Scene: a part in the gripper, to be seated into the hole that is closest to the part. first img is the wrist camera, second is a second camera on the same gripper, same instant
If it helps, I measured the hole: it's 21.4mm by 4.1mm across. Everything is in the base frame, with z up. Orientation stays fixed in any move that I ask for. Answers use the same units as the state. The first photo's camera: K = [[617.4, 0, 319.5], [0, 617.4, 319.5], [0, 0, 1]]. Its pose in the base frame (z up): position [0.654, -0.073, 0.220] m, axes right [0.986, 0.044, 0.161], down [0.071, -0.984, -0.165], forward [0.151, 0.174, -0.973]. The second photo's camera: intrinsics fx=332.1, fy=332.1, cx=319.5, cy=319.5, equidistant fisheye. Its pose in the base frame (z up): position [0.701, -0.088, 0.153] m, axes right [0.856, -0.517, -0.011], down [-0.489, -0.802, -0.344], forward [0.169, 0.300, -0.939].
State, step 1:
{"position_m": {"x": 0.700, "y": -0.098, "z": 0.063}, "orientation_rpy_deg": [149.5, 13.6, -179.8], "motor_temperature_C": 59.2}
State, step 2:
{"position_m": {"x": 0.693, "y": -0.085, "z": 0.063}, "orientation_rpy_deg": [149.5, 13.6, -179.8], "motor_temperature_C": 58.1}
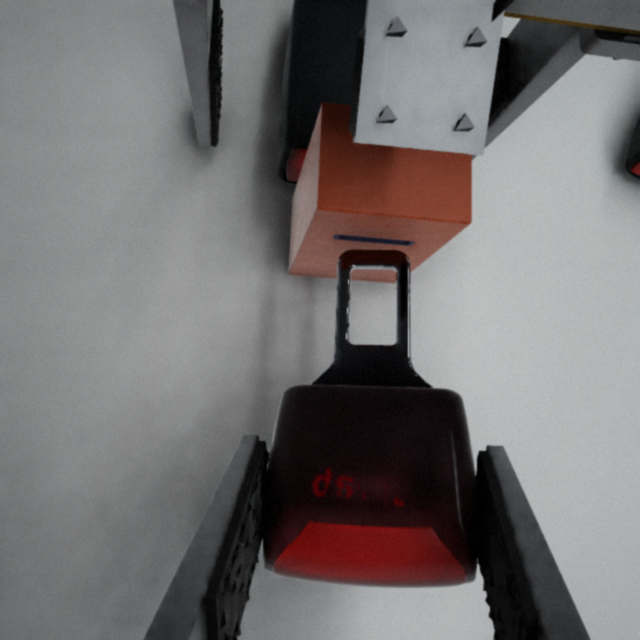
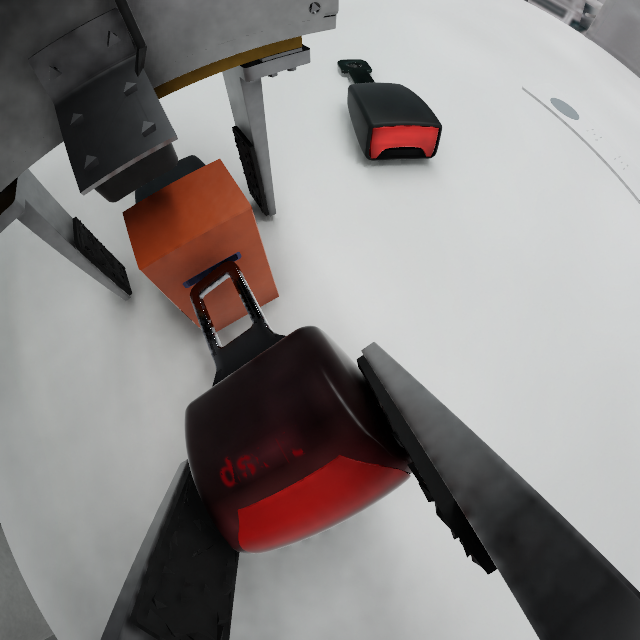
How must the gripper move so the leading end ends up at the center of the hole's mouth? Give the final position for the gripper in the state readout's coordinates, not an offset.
{"x": 0.694, "y": -0.080, "z": 0.058}
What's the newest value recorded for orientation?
[149.5, 13.6, -179.8]
